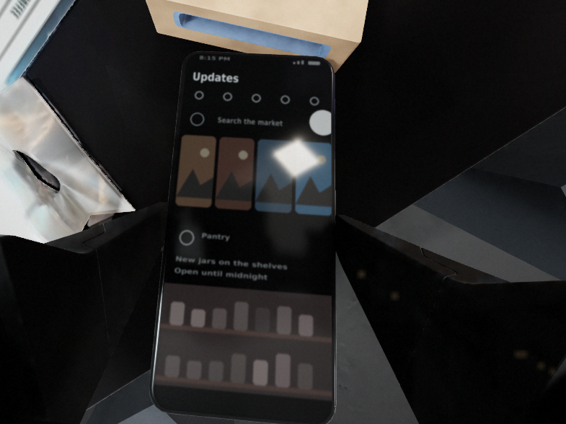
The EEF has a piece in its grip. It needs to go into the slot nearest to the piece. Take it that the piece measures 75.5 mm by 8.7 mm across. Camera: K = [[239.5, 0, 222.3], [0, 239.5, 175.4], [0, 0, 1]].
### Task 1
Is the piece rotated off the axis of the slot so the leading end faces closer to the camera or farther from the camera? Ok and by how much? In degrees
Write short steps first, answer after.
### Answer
If it were straight, the piece would be seen about 55° from end-on
It's seen about 54° from end-on
Its rear end leans 55 - 54 = 1° closer to the camera, so its leading end points farther from the camera
=> Farther, 1°

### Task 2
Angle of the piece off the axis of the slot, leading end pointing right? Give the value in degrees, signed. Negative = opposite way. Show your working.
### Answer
Leading end at [257, 56]
50 mm back along its center line: [252, 152]
If it were straight, that would be at [235, 149]
The difference has a component of 17.7 px right
At about 2.09 px/mm, that's 17.7 / 2.09 = 8.5 mm
Its rear end leans asin(8.5 / 50) = 10° that way, so its leading end points left
=> -10

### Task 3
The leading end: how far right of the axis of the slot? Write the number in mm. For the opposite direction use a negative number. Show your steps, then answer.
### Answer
Leading end at [257, 56], slot at [250, 35]
Gap along the axis ≈ 11.7 mm
Pushed straight in, it lands at [262, 36]
Its miss has a component of 11.8 px right
Scale that way ≈ 1.93 px/mm
Offset = 11.8 / 1.93 = 6.1 mm
=> 6.1

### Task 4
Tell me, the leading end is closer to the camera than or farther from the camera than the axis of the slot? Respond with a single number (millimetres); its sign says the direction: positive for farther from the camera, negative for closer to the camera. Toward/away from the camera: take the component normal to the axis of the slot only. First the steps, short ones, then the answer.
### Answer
Leading end at [257, 56], slot at [250, 35]
Gap along the axis ≈ 11.7 mm
Pushed straight in, it lands at [262, 36]
Its miss has a component of 2.1 px closer to the camera
Scale that way ≈ 1.41 px/mm
Offset = 2.1 / 1.41 = 1.5 mm
=> -1.5

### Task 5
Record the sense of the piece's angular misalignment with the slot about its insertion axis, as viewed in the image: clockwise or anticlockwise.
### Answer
anticlockwise

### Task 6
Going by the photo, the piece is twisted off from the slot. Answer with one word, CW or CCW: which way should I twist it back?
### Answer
CW
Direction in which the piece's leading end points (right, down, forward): [0.07, -0.99, 0.16]
